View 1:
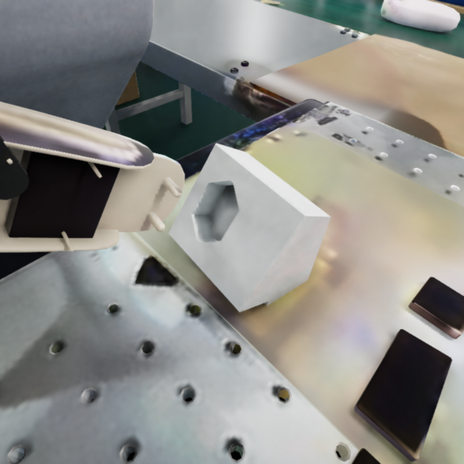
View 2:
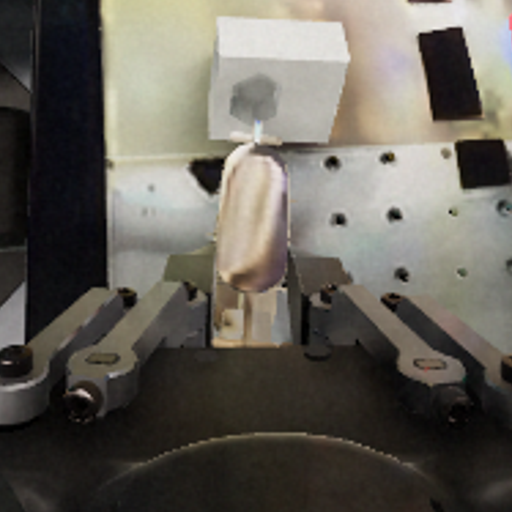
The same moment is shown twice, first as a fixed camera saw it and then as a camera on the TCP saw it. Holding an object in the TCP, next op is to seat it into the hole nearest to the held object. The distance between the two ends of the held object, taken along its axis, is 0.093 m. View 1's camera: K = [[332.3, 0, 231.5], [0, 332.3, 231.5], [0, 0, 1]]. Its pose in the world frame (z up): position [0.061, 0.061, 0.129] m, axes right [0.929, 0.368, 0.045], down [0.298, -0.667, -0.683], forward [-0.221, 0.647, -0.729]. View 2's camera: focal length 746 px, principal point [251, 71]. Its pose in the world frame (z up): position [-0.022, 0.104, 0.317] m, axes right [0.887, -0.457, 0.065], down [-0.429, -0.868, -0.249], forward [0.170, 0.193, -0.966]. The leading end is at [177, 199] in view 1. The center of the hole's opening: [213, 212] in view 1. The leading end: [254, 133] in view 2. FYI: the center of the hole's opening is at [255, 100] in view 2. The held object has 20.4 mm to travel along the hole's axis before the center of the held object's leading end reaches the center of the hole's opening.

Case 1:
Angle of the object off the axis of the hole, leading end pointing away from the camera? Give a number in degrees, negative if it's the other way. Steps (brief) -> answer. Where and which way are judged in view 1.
If it were straight, the object would be seen about 46° from end-on
It's seen about 51° from end-on
Its tail end leans 51 - 46 = 5° away from the camera, so its leading end points toward the camera
=> -5

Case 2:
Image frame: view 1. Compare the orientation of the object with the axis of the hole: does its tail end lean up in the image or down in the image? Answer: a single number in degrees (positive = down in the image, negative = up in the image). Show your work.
Leading end at [177, 199]
30 mm back along its center line: [93, 188]
If it were straight, that would be at [98, 193]
The difference has a component of 4.3 px up in the image
At about 3.63 px/mm, that's 4.3 / 3.63 = 1.2 mm
Its tail end leans asin(1.2 / 30) = 2° that way, so its leading end points down in the image
=> -2

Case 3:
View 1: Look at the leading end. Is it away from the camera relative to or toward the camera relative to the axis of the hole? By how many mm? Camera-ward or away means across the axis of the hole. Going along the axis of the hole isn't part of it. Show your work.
View 1: leading end at [177, 199], hole at [213, 212]
View 2: leading end at [254, 133], hole at [255, 100]
Let g be the gap along the axis, d the offset away from view 1's camera, and s the offset downward in view 1
s ≈ -4.1 mm
In view 1 it looks 12.7 mm out along the axis: 0.63 g + 0.77 d + 0.02 s = 12.7
In view 2 it looks -1.3 mm across the axis (right is positive): -0.92 d + 0.39 s = -1.3
Solving: g = 20.7 mm, d = -0.3 mm
=> toward, 0.3 mm
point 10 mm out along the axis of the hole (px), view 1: [196, 211]
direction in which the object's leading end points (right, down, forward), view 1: [0.66, 0.02, 0.75]
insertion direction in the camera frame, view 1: [0.59, -0.02, 0.81]
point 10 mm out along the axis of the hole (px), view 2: [257, 119]
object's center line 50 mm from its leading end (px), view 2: [248, 252]
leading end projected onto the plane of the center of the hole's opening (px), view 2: [251, 93]
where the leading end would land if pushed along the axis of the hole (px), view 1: [215, 202]

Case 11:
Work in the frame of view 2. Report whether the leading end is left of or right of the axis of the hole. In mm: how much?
left, 1.4 mm

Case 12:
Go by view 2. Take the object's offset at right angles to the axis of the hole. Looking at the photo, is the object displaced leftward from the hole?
Yes
